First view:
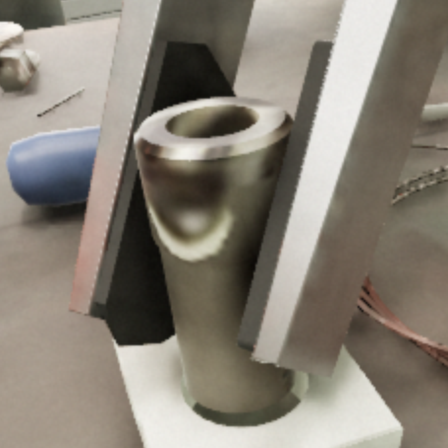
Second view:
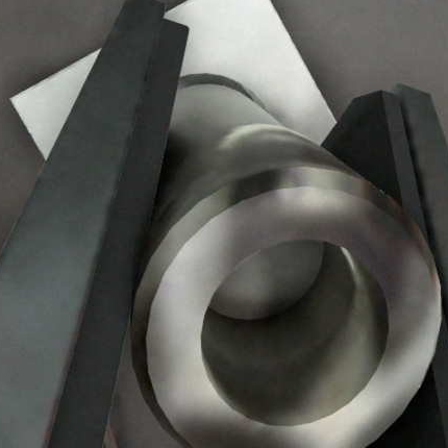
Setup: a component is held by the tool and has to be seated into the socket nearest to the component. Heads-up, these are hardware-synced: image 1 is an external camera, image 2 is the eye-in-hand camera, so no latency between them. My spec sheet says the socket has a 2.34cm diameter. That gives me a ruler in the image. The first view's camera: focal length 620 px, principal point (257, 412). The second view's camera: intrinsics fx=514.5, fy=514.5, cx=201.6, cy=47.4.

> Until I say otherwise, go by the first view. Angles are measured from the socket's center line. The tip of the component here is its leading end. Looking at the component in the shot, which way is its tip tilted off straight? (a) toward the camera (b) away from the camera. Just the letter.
a

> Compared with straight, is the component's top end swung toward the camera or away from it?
The top end is swung away from the camera.

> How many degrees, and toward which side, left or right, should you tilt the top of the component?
2.0 degrees, right

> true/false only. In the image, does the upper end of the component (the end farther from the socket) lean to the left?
true

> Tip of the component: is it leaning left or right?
Right.
